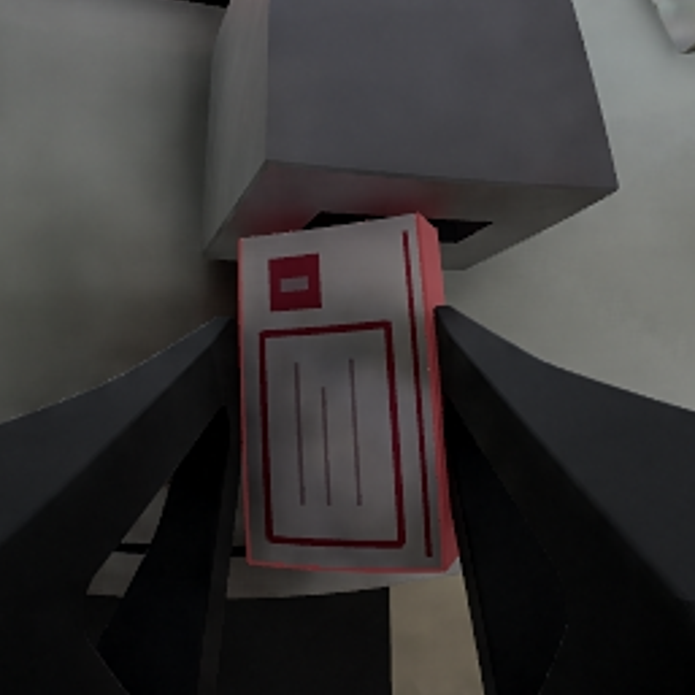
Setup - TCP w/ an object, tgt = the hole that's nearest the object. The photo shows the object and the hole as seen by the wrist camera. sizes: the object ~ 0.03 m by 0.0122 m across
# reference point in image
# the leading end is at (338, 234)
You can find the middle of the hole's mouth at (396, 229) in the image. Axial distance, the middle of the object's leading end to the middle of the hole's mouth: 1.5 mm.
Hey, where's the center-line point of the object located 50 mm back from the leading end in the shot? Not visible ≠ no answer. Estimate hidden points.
(355, 544)

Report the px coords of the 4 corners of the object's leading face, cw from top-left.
(237, 238), (419, 212), (437, 228), (270, 252)

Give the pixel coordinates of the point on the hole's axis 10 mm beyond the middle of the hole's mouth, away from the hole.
(400, 287)

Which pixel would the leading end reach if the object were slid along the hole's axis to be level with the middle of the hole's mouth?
(337, 225)

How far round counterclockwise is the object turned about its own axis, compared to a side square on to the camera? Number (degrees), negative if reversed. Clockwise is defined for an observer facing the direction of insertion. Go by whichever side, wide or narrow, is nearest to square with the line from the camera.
+20

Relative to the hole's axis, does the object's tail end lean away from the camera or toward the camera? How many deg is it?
away, 2 deg

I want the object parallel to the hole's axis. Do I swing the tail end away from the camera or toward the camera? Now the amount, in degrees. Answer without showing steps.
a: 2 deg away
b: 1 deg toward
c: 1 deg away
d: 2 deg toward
d

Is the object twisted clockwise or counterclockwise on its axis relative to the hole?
counterclockwise

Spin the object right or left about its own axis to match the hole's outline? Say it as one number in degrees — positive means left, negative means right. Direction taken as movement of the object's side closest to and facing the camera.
-41

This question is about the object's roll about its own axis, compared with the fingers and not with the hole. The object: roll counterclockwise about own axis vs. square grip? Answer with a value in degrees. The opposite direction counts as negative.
+19

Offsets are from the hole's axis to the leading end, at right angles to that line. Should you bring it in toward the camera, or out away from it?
Out away from it

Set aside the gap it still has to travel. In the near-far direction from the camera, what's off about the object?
It's too near the camera.

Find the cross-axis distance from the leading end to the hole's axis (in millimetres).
10.4 mm
